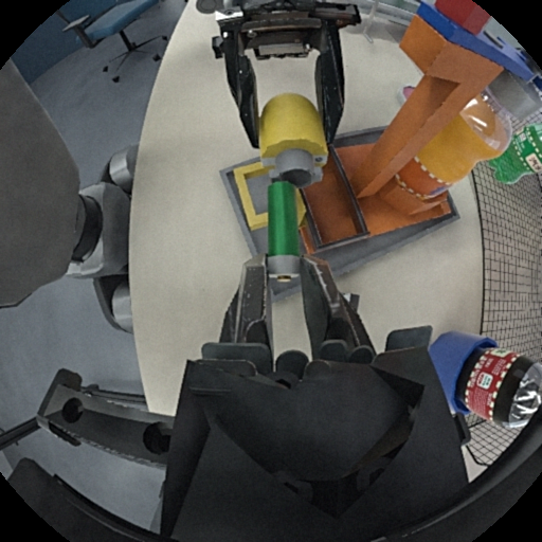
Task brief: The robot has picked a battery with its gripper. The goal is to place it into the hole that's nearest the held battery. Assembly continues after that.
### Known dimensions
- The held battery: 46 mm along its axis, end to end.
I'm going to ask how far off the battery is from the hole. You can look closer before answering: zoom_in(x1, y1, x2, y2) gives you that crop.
zoom_in(200, 160, 340, 300)
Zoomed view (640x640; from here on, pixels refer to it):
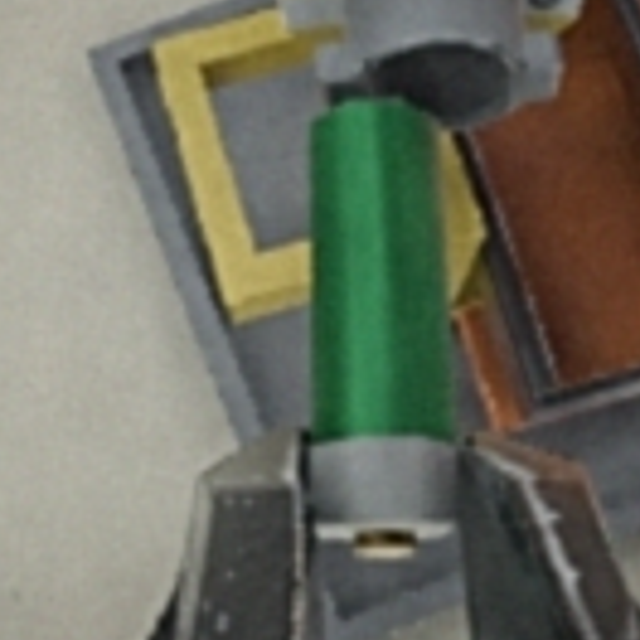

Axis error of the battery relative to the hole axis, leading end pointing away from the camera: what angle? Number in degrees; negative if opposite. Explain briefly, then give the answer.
Leading end at (372, 128)
30 mm back along its center line: (381, 393)
If it were straight, that would be at (387, 391)
The difference has a component of 1.4 px away from the camera
At about 2.68 px/mm, that's 1.4 / 2.68 = 0.5 mm
Its back end leans asin(0.5 / 30) = 1° that way, so its leading end points towards the camera
Answer: -1

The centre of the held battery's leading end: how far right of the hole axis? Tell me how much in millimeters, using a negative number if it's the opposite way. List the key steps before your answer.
Leading end at (372, 128), hole at (439, 89)
Gap along the axis ≈ 3.0 mm
Pushed straight in, it lands at (371, 105)
Its miss has a component of 69.6 px left
Scale that way ≈ 9.22 px/mm
Offset = 69.6 / 9.22 = 7.5 mm
Answer: -7.5

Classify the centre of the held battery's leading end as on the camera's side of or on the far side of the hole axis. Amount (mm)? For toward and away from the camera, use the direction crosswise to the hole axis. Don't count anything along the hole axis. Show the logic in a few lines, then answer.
Leading end at (372, 128), hole at (439, 89)
Gap along the axis ≈ 3.0 mm
Pushed straight in, it lands at (371, 105)
Its miss has a component of 11.6 px away from the camera
Scale that way ≈ 4.67 px/mm
Offset = 11.6 / 4.67 = 2.5 mm
Answer: Far side, 2.5 mm
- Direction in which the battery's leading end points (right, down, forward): [-0.02, -0.99, 0.14]
